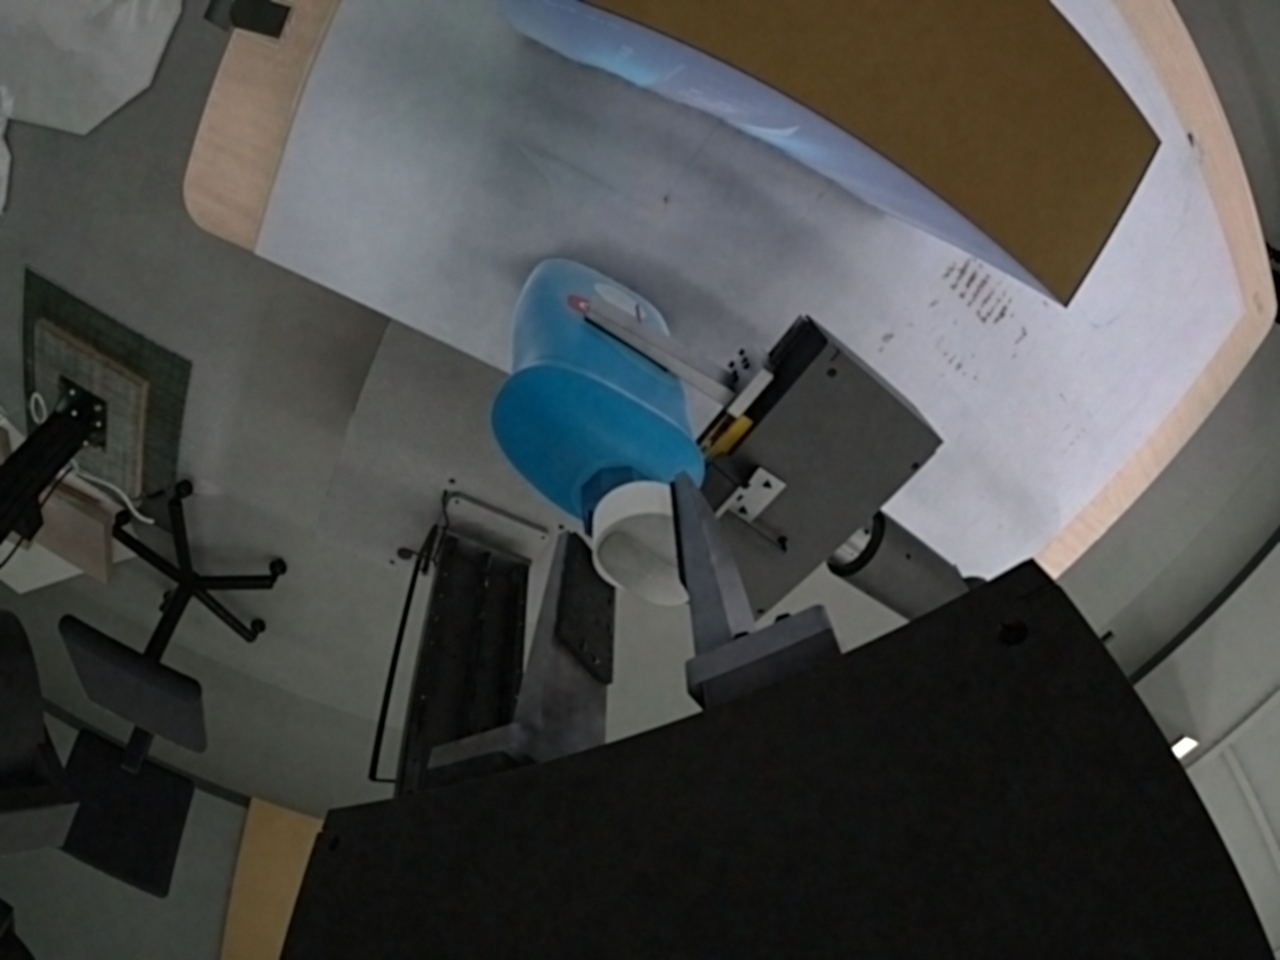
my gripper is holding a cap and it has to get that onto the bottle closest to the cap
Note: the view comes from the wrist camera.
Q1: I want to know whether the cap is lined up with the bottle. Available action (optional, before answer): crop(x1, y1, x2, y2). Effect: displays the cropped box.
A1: crop(500, 410, 730, 640)
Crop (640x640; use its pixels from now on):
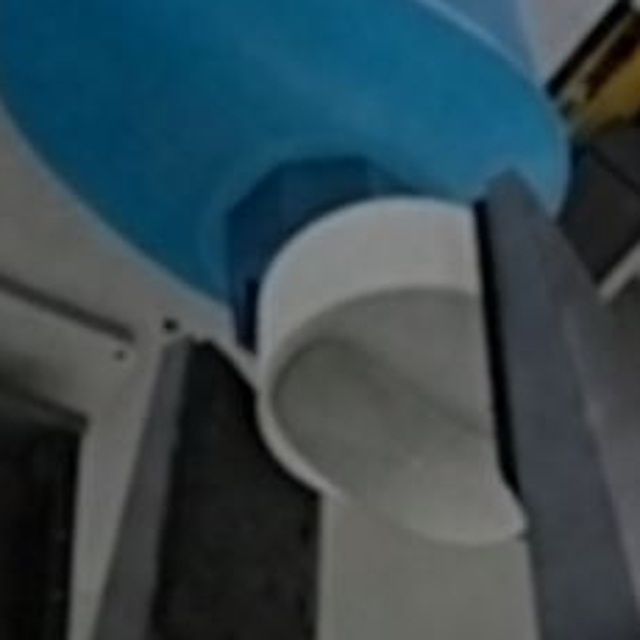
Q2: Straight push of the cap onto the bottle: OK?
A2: Not yet. Move the cap 7.2 mm left and 2.2 mm farther from the camera. Then push it straight on.
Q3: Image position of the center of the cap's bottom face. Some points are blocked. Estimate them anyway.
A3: (397, 309)
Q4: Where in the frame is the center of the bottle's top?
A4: (335, 305)
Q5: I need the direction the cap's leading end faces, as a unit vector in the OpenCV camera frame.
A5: [-0.08, -0.60, 0.80]
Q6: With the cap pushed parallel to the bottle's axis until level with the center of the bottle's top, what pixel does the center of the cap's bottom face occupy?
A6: (394, 284)
